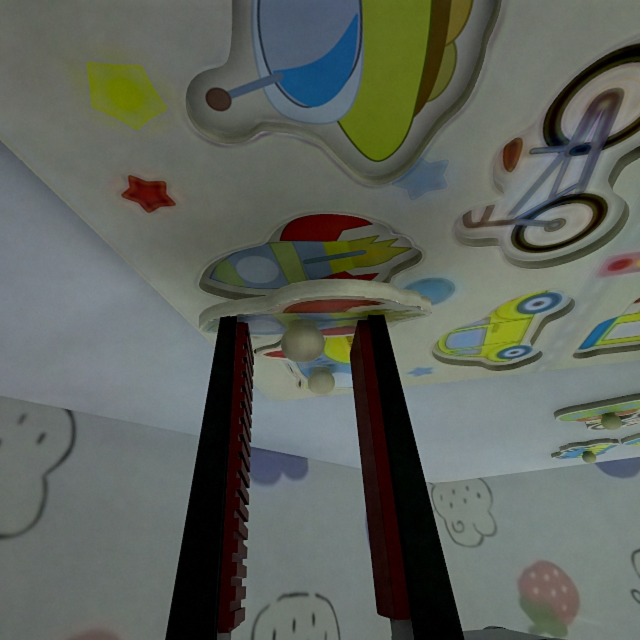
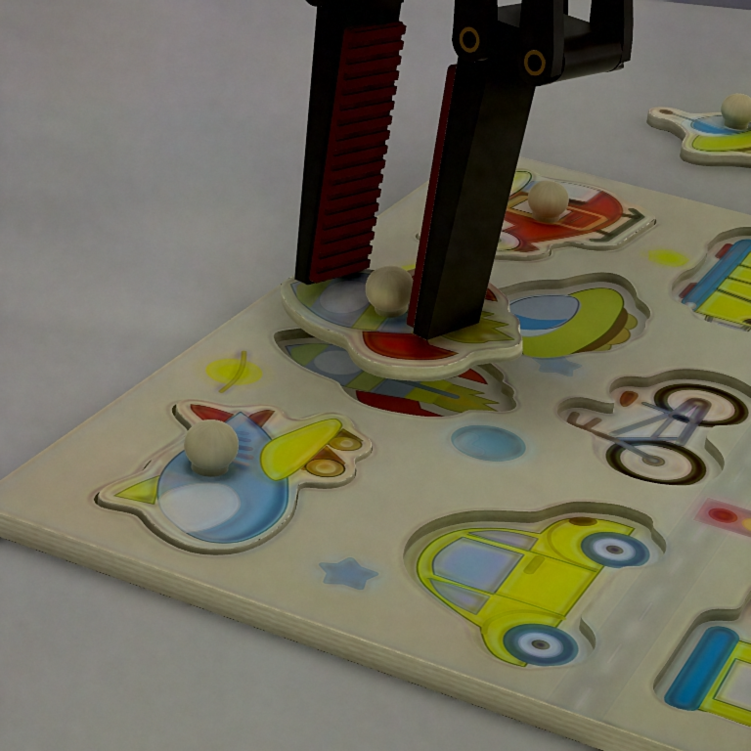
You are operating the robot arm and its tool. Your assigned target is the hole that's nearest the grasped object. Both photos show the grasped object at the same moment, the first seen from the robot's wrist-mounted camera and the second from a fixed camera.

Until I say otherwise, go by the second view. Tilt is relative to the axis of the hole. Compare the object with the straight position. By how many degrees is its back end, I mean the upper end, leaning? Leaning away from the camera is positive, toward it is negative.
-12°

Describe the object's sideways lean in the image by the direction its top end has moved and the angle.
Left, 8°

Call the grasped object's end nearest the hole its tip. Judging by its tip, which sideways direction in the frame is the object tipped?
Right
